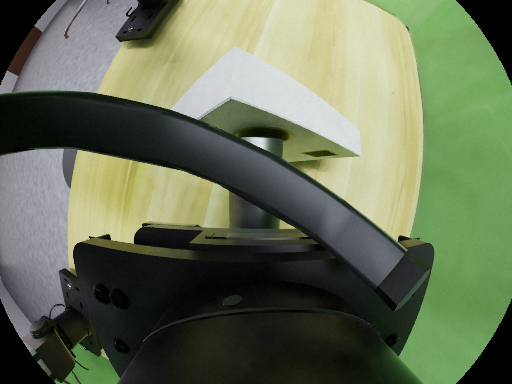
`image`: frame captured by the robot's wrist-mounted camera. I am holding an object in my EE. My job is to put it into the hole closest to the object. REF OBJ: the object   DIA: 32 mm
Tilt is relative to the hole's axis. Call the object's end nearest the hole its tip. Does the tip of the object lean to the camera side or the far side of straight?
It leans to the camera side, by 7.5°.
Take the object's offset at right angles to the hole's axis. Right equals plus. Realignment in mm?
4.3 mm
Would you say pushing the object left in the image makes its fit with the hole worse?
Yes
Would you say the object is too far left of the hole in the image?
Yes
